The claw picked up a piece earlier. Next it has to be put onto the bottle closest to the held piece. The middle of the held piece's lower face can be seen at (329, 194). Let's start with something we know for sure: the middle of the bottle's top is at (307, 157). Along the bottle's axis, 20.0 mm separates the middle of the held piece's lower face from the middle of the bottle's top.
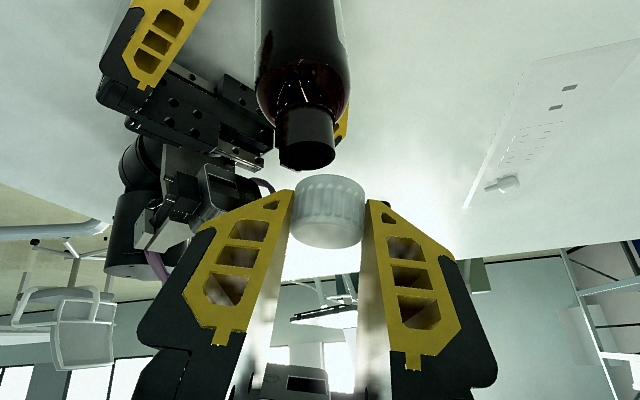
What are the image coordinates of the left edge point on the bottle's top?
(278, 159)
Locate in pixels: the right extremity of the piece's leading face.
(365, 196)
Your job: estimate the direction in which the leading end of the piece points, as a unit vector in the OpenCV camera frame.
[0.09, -0.86, 0.50]
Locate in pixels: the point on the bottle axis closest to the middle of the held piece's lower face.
(309, 197)
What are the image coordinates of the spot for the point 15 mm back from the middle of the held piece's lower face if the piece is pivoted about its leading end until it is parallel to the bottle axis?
(332, 227)
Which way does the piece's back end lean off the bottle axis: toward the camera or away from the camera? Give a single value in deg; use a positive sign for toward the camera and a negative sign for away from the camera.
7
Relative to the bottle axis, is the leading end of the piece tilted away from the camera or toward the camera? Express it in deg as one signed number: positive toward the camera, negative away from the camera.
-7
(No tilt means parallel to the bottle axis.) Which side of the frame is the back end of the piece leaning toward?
Left
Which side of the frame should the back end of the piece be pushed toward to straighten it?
Right
